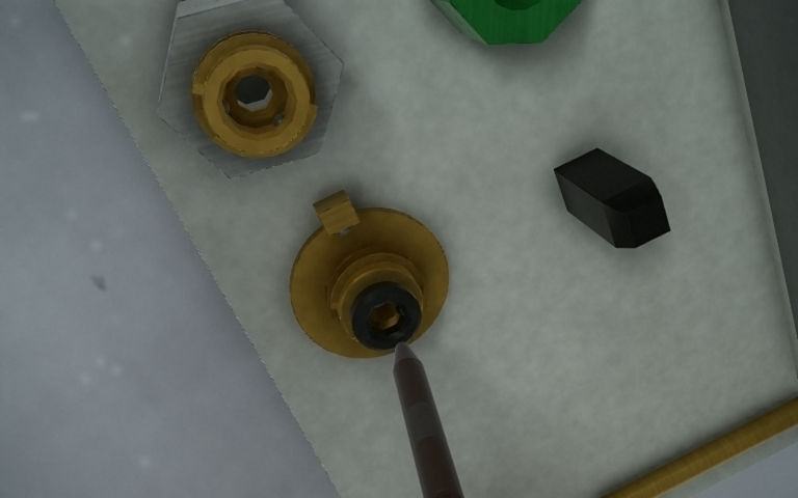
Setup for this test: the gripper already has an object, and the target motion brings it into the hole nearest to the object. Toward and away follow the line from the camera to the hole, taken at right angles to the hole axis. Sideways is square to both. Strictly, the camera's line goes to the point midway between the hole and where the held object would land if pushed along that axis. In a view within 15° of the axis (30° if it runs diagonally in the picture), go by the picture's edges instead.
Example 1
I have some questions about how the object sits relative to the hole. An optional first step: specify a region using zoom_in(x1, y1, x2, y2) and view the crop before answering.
zoom_in(330, 260, 500, 430)
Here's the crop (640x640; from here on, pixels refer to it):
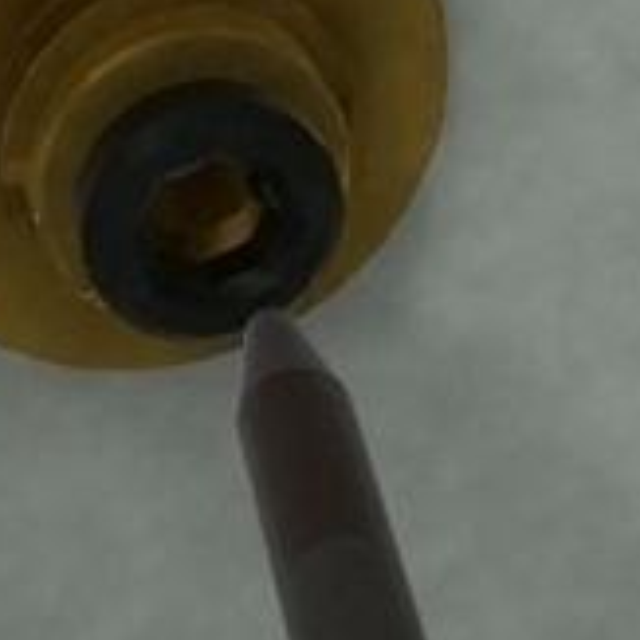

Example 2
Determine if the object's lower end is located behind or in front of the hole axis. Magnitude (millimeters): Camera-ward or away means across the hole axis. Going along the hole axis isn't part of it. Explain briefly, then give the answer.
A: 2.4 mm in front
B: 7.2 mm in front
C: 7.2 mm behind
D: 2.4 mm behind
Leading end at (270, 328), hole at (217, 231)
Gap along the axis ≈ 2.1 mm
Pushed straight in, it lands at (263, 313)
Its miss has a component of 93.3 px away from the viewer
Scale that way ≈ 12.93 px/mm
Offset = 93.3 / 12.93 = 7.2 mm
Final answer: C

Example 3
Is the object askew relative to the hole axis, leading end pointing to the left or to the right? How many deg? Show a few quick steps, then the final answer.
Leading end at (270, 328)
30 mm back along its center line: (346, 602)
If it were straight, that would be at (395, 573)
The difference has a component of 56.8 px to the left
At about 17.29 px/mm, that's 56.8 / 17.29 = 3.3 mm
Its tail end leans asin(3.3 / 30) = 6° that way, so its leading end points to the right
Final answer: right, 6 degrees

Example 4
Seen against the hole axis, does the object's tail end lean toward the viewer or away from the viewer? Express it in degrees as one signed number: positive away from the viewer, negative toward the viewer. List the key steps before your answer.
Leading end at (270, 328)
30 mm back along its center line: (346, 602)
If it were straight, that would be at (395, 573)
The difference has a component of 5.7 px away from the viewer
At about 14.08 px/mm, that's 5.7 / 14.08 = 0.4 mm
Its tail end leans asin(0.4 / 30) = 1° that way, so its leading end points toward the viewer
Final answer: 1

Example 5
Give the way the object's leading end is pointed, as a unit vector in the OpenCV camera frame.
[-0.14, -0.42, 0.90]

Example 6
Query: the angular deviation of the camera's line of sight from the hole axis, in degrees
30 degrees

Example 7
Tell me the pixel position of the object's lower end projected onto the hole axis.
(225, 246)
